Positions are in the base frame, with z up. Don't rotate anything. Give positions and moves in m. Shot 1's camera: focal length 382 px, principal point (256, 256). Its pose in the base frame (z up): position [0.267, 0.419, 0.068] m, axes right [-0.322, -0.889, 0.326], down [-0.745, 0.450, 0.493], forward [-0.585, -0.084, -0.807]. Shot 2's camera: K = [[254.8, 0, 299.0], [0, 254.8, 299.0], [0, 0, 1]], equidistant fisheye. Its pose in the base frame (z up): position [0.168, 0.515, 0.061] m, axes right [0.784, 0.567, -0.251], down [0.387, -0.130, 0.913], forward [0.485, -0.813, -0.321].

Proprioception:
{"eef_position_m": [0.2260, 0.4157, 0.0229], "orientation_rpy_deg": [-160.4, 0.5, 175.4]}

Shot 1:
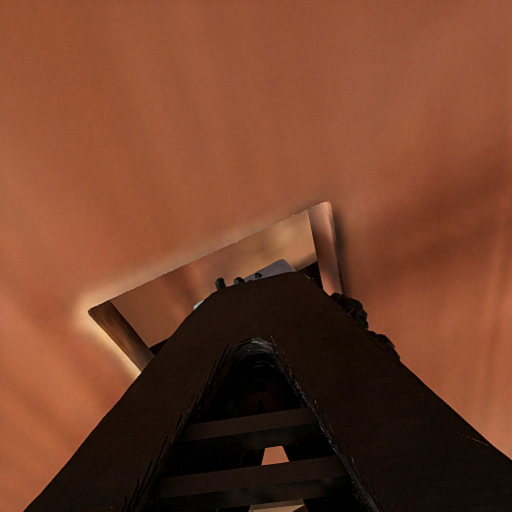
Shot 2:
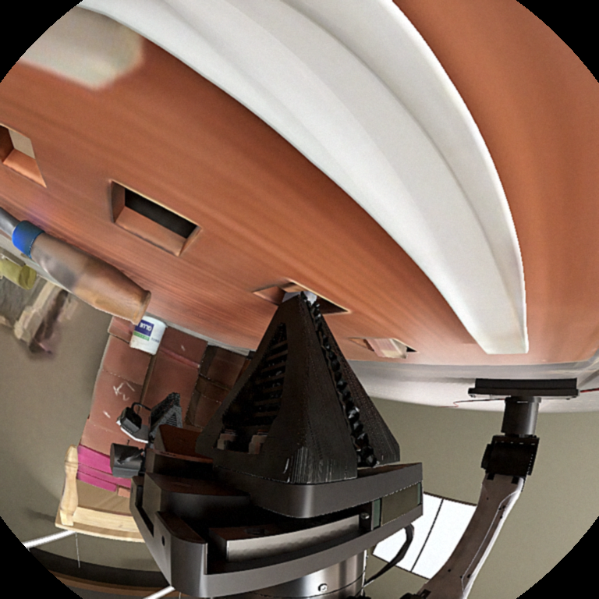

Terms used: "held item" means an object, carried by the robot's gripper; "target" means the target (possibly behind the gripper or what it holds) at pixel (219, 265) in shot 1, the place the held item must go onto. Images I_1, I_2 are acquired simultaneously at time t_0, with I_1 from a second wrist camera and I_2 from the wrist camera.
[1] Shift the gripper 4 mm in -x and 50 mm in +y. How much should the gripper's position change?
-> [-0.0040, 0.0500, 0.0000]
